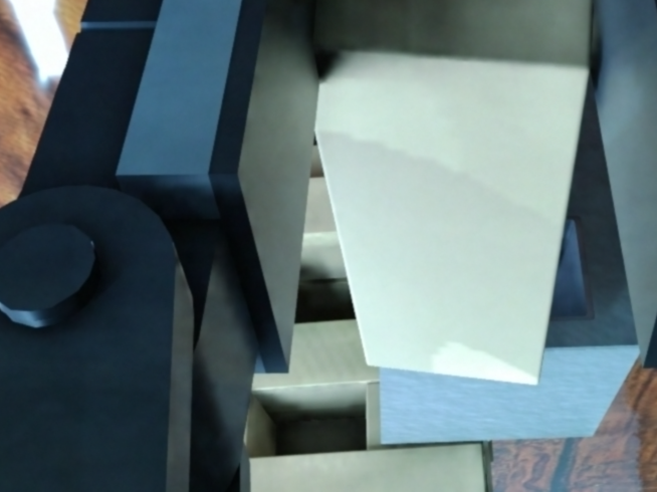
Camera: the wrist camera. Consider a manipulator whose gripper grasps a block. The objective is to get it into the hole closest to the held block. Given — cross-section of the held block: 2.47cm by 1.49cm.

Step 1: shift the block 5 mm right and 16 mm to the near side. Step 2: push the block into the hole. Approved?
Not yet. That move goes the wrong way. Swing the block's back end 3.7° right, pivoting on its leading end. Turn it 10.1° counterclockwise, as seen from its back end. Move the block 5 mm right and 16 mm to the far side. Then push it straight in.
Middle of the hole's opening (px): (498, 268)
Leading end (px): (457, 327)
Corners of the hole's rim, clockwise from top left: (413, 223), (574, 219), (587, 315), (418, 321)
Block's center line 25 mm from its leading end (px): (456, 249)
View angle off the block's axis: 22.6°
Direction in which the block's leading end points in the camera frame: [0.04, 0.57, 0.82]
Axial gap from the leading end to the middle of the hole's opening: 11 mm
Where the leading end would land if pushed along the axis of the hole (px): (453, 353)
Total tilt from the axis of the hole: 3.7°
